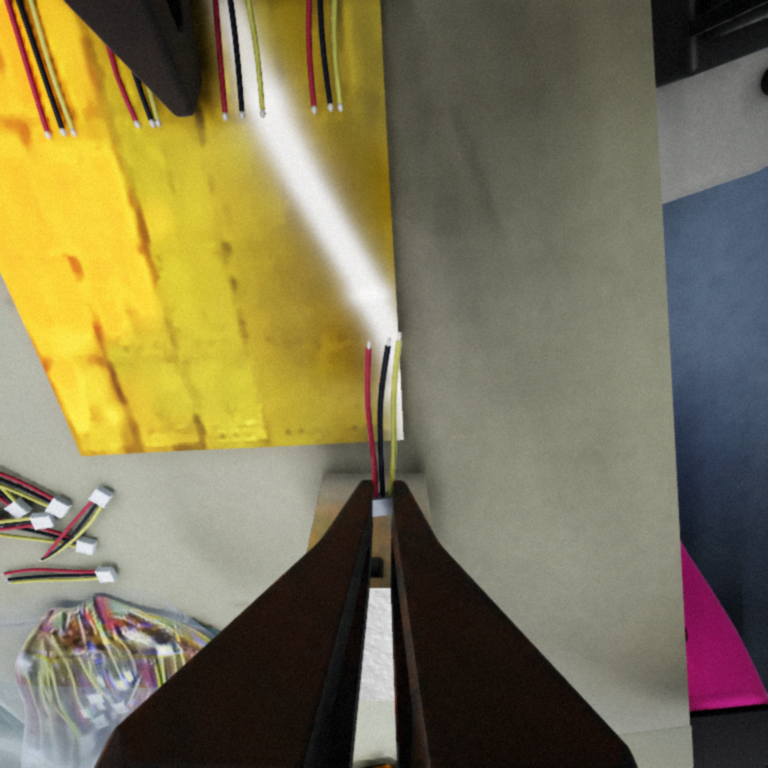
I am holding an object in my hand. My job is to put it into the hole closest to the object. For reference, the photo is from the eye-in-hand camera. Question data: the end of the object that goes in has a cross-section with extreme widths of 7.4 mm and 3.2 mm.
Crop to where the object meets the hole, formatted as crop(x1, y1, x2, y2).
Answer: crop(260, 390, 510, 640)
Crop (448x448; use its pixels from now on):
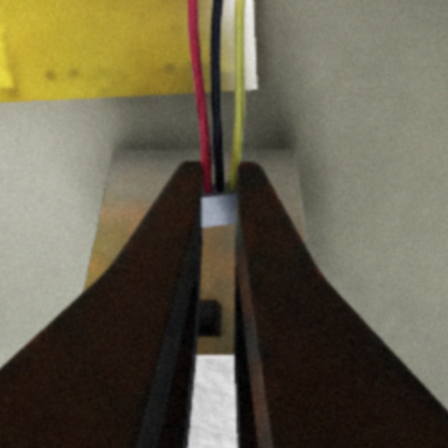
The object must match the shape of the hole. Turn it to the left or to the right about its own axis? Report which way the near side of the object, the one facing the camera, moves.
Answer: Left
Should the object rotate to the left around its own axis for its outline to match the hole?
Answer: Yes
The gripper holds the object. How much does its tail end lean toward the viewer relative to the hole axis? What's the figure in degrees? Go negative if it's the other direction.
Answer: 5
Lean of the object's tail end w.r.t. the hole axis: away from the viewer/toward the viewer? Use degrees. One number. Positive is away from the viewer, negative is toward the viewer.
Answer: -5
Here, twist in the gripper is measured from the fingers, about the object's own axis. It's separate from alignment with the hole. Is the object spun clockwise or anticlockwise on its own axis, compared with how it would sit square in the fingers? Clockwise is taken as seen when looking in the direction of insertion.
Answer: Anticlockwise
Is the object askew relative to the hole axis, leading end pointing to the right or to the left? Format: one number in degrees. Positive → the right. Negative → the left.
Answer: -1
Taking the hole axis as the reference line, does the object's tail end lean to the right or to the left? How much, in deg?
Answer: Right, 1°
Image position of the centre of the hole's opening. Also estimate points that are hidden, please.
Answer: x=183, y=317
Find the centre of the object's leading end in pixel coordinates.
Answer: x=219, y=220
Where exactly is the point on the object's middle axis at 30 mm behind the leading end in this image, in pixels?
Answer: x=221, y=55
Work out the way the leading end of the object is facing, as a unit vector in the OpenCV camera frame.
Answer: [-0.01, 0.87, 0.50]
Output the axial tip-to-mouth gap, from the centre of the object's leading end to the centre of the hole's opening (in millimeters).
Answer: 20 mm
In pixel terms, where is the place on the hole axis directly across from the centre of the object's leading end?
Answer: x=179, y=221
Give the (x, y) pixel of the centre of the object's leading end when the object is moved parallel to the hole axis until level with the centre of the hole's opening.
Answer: x=220, y=315
